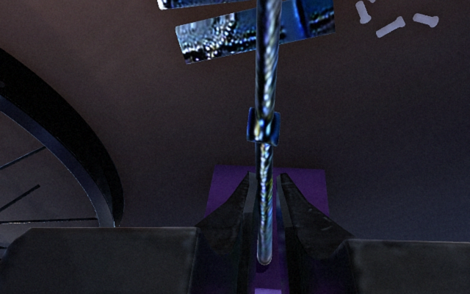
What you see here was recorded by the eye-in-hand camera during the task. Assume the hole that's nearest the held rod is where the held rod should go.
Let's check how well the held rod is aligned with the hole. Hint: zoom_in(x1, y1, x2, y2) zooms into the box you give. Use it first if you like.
zoom_in(200, 194, 300, 294)
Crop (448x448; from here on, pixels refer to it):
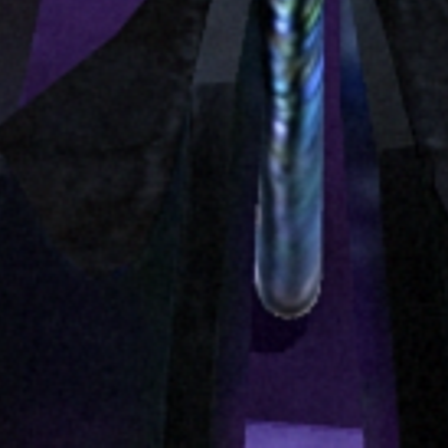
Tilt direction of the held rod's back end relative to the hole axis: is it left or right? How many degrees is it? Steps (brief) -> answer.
Leading end at [288, 282]
30 mm back along its center line: [294, 143]
If it were straight, that would be at [290, 142]
The difference has a component of 3.9 px right
At about 9.47 px/mm, that's 3.9 / 9.47 = 0.4 mm
Its back end leans asin(0.4 / 30) = 1° that way, so its leading end points left
Answer: right, 1°
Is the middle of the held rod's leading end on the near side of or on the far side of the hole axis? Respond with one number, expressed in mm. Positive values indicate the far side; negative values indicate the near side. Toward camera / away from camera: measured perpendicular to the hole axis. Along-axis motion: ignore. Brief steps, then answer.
Leading end at [288, 282], hole at [265, 305]
Gap along the axis ≈ 2.7 mm
Pushed straight in, it lands at [288, 293]
Its miss has a component of 12.4 px to the far side
Scale that way ≈ 7.8 px/mm
Offset = 12.4 / 7.8 = 1.6 mm
Answer: 1.6
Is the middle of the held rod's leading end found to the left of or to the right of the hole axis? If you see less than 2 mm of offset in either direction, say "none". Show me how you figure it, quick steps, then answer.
Leading end at [288, 282], hole at [265, 305]
Gap along the axis ≈ 2.7 mm
Pushed straight in, it lands at [288, 293]
Its miss has a component of 22.3 px right
Scale that way ≈ 8.31 px/mm
Offset = 22.3 / 8.31 = 2.7 mm
Answer: right
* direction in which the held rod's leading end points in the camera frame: [0.04, 0.71, 0.70]
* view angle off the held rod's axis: 28°
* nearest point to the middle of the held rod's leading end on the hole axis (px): [265, 294]
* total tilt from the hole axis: 1°
